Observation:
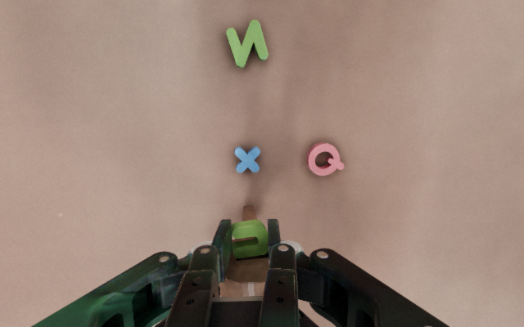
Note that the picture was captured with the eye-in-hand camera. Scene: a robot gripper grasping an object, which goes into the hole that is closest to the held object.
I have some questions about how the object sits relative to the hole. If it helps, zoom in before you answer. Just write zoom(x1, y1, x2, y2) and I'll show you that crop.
zoom(200, 210, 300, 310)
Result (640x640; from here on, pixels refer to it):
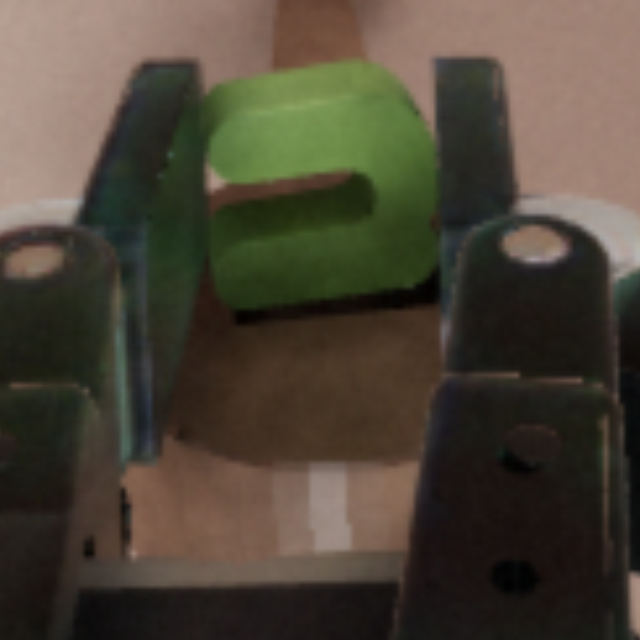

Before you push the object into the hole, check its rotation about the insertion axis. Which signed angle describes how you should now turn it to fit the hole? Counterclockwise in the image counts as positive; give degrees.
-8°

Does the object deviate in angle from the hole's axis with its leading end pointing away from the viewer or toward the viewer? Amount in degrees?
Toward, 1°

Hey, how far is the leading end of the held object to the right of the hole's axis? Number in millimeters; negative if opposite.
-2

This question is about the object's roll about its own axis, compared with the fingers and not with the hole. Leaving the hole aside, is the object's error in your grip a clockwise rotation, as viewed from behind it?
No

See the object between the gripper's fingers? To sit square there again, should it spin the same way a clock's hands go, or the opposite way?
It should spin the same way as a clock's hands, by 13°.

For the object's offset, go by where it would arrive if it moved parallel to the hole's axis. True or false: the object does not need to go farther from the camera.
False

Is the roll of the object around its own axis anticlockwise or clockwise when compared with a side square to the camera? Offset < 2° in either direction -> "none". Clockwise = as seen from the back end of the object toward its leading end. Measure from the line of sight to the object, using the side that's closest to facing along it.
Anticlockwise

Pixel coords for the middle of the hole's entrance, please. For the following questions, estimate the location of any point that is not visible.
(344, 287)

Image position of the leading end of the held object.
(330, 279)

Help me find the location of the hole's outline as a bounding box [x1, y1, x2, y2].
[229, 251, 465, 325]

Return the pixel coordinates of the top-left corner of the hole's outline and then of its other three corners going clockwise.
(229, 272), (453, 251), (465, 302), (229, 325)

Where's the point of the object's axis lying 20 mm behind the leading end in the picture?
(315, 111)

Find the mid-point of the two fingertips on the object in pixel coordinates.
(330, 153)

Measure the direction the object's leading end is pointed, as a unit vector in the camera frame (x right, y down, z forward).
[0.07, 0.97, 0.23]

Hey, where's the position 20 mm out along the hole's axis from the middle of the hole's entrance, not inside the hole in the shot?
(336, 124)

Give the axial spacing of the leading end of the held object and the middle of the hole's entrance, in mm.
2 mm

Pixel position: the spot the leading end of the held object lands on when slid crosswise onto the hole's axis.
(344, 268)

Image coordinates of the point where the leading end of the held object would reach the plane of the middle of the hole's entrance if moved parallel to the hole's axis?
(331, 298)

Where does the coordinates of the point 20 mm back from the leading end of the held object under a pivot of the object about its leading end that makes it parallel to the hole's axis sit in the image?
(321, 113)
